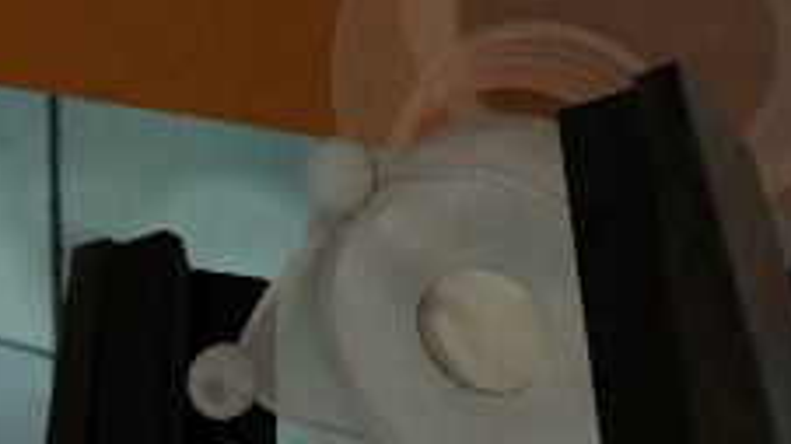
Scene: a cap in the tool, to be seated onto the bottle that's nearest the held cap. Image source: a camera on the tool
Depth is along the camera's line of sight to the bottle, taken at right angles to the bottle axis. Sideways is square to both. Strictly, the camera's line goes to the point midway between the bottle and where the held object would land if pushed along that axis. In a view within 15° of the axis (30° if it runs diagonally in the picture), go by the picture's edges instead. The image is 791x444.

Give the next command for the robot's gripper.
Swing the cap's back end 4° right and 3° farther from the camera, pivoting on its leading end. Move the cap 3 mm left and 2 mm closer to the camera. Then push it straight on.
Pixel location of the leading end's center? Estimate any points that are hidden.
[521, 271]
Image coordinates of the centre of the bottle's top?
[521, 214]
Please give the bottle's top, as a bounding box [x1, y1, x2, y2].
[381, 74, 671, 346]
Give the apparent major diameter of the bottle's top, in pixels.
302 px
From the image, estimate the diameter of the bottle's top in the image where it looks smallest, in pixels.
260 px
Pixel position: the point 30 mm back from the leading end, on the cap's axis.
[434, 405]
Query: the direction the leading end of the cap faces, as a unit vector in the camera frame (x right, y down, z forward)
[0.34, -0.20, 0.92]
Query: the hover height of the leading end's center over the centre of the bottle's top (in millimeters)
8 mm
